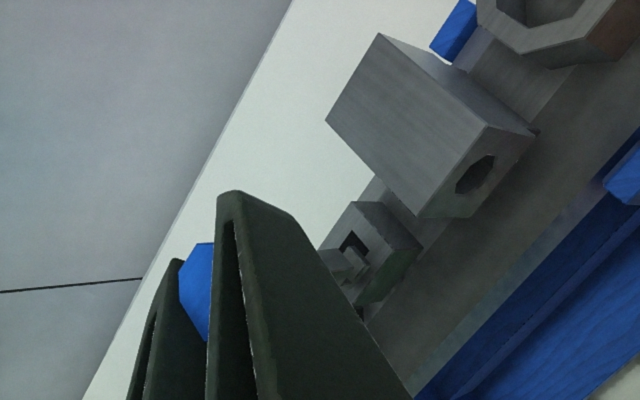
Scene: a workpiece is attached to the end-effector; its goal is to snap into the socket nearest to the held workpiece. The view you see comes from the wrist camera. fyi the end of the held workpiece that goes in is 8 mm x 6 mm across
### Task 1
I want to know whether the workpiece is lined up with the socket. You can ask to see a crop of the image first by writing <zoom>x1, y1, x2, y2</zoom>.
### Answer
<zoom>290, 190, 420, 320</zoom>
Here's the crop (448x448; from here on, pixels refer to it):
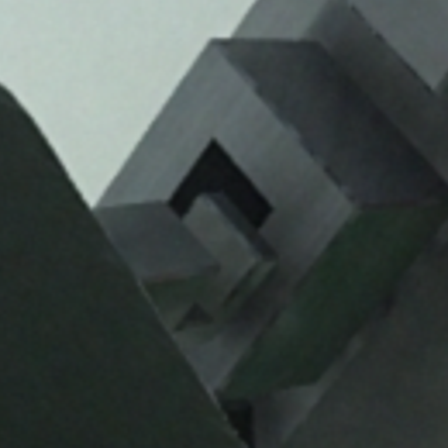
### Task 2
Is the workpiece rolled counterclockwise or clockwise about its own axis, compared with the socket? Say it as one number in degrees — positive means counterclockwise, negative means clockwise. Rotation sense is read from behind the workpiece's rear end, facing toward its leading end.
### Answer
0
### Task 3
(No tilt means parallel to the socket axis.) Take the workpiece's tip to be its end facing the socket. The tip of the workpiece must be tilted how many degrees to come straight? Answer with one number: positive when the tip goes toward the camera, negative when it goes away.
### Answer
+7°
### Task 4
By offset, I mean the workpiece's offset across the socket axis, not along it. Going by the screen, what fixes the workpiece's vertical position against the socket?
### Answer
Bring it higher
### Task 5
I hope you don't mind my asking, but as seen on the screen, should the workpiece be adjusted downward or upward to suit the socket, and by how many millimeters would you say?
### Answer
Upward, 3.0 mm
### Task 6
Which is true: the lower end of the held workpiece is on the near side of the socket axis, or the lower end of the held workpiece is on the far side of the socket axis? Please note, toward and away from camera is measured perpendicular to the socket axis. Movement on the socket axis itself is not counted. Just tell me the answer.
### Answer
Near side
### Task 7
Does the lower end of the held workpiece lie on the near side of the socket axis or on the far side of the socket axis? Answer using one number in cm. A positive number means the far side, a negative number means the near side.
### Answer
-0.14
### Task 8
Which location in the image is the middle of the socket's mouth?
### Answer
(208, 220)
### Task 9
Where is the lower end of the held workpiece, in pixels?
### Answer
(216, 267)
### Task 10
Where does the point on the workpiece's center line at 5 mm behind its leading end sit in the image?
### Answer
(173, 274)
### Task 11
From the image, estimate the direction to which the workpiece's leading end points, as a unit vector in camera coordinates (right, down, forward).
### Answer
[0.58, 0.00, 0.82]
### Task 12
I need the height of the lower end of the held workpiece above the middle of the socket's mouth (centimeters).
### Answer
0.13 cm
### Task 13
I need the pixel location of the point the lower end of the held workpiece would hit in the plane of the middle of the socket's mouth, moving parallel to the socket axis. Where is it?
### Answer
(229, 265)
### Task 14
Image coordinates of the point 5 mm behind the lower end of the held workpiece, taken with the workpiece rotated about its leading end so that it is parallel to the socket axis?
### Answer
(165, 272)
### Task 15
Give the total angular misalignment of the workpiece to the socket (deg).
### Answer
7°
